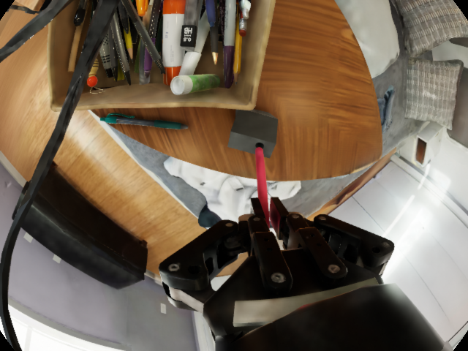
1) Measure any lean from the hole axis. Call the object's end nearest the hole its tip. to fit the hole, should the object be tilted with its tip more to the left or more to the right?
right
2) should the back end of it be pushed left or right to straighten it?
left
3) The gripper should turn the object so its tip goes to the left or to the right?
So the tip goes to the right.
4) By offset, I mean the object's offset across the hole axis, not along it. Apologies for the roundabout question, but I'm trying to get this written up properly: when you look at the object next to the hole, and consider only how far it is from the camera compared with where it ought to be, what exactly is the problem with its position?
It's too close to the camera
